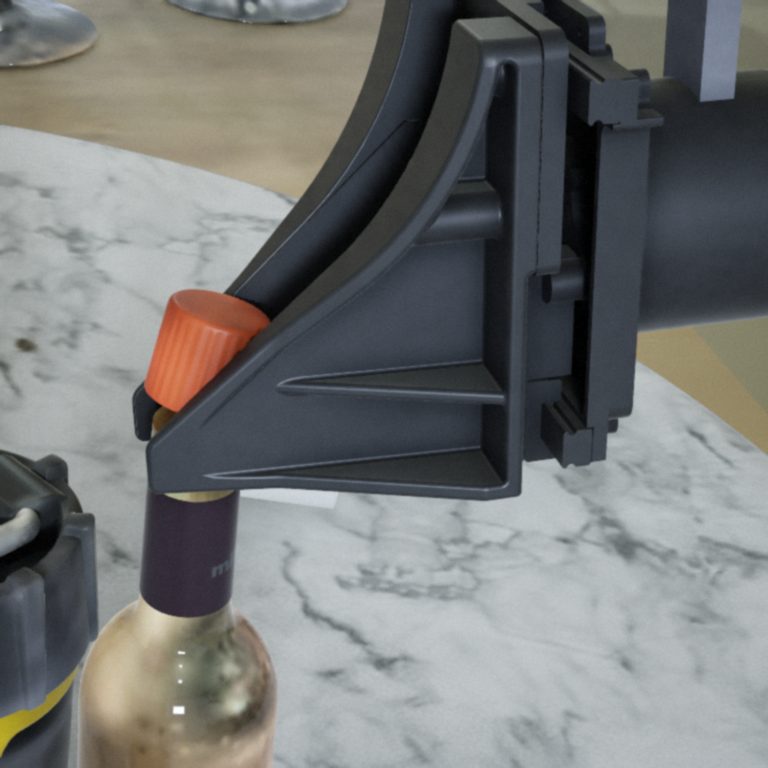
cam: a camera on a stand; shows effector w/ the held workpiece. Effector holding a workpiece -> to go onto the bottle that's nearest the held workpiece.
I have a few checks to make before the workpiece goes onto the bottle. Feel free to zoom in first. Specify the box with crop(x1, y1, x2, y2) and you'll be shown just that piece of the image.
crop(70, 300, 290, 520)
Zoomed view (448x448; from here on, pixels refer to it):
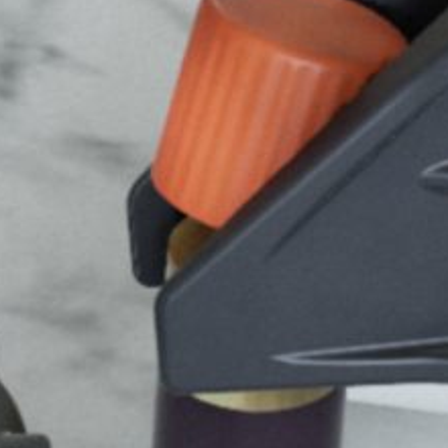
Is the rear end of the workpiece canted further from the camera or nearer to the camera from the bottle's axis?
Further
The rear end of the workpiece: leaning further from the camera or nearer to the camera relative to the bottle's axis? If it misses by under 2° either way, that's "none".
Further
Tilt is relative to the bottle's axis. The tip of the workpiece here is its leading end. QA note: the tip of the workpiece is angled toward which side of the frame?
Left
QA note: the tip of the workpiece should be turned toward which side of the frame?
Right
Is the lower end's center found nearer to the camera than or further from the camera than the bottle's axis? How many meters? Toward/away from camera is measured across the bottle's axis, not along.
Further, 0.0021 m
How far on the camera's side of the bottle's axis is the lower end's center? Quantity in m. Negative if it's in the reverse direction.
-0.0021
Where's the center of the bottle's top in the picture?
(261, 249)
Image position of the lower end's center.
(256, 199)
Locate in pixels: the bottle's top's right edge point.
(355, 255)
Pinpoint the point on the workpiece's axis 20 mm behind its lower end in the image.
(303, 33)
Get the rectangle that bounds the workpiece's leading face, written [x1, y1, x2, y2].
[150, 152, 361, 249]
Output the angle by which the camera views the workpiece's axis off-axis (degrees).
68°
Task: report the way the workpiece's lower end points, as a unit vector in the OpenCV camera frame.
[-0.29, 0.90, 0.34]
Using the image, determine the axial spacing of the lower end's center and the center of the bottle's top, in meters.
0.0050 m
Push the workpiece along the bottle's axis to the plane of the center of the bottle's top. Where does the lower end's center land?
(253, 238)
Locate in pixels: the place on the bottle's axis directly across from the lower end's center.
(264, 210)
